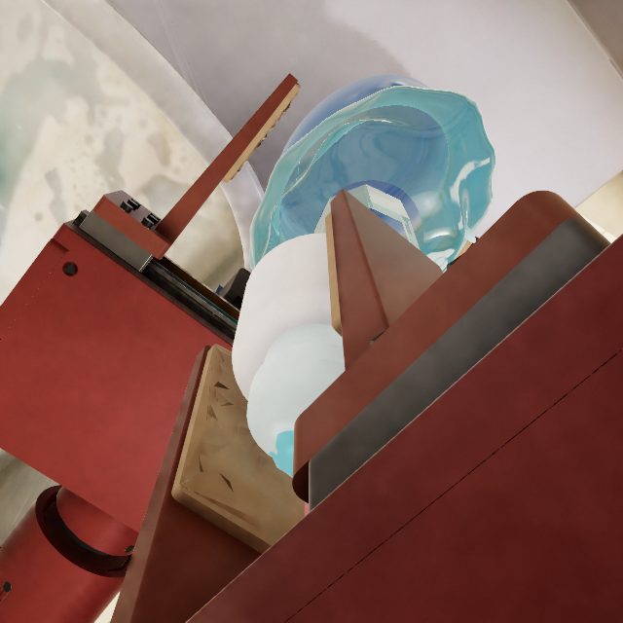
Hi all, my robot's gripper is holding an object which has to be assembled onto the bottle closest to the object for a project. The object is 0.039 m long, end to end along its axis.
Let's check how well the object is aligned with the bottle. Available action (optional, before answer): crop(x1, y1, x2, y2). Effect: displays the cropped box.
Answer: crop(170, 150, 510, 490)
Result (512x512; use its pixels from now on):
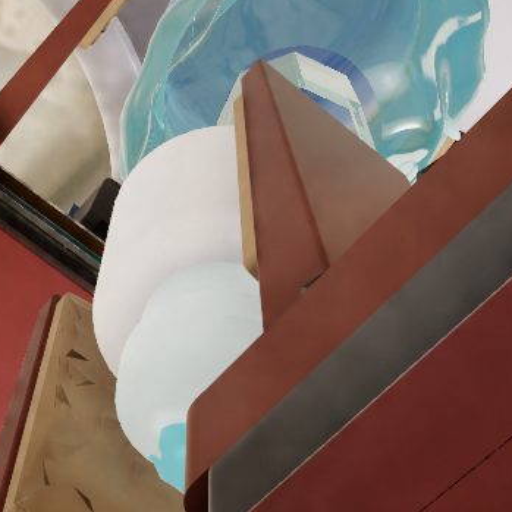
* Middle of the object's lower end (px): (229, 237)
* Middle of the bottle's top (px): (297, 159)
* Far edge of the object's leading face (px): (241, 337)
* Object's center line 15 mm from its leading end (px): (229, 297)
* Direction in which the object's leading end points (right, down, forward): [0.01, -0.47, 0.88]
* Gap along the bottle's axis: 28.2 mm
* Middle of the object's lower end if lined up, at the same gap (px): (310, 225)
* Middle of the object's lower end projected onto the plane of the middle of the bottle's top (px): (230, 170)
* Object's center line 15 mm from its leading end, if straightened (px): (229, 286)
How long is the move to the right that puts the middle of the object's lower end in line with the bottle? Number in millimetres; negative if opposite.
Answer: 10.6
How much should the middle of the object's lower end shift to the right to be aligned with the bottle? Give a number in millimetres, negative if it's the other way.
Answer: 10.6
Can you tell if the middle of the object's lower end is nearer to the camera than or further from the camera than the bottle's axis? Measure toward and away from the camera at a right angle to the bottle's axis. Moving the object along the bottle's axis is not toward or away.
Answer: Further
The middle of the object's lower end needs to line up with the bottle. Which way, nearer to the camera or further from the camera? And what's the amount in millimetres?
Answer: 0.7 mm nearer
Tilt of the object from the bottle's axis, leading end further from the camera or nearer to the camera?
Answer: Nearer
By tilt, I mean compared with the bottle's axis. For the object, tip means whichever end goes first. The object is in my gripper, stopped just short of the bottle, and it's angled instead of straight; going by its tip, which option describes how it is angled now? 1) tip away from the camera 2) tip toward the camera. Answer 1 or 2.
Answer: 2
